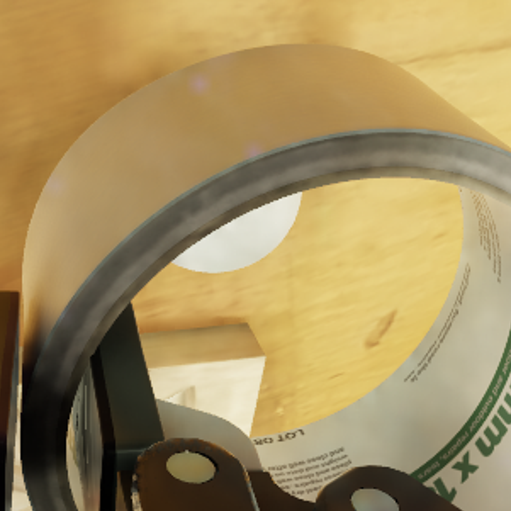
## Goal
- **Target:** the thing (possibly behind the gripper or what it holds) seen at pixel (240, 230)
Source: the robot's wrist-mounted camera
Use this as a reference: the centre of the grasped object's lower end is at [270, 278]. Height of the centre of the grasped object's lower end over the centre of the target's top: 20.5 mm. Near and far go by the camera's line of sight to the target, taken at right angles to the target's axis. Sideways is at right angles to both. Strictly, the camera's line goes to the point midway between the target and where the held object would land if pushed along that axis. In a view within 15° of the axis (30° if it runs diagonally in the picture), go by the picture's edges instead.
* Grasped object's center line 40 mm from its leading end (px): [336, 405]
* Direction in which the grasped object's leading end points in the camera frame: [-0.14, -0.56, 0.82]
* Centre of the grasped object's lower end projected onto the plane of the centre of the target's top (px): [236, 220]
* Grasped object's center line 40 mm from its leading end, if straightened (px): [355, 428]
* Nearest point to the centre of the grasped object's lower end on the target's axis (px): [274, 289]
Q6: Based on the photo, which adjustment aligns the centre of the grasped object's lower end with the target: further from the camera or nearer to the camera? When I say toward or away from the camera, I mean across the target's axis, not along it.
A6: Further
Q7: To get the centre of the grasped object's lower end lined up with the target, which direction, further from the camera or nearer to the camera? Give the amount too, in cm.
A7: Further, 0.3 cm
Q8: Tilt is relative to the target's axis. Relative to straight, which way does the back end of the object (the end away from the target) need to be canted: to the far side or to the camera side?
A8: Far side
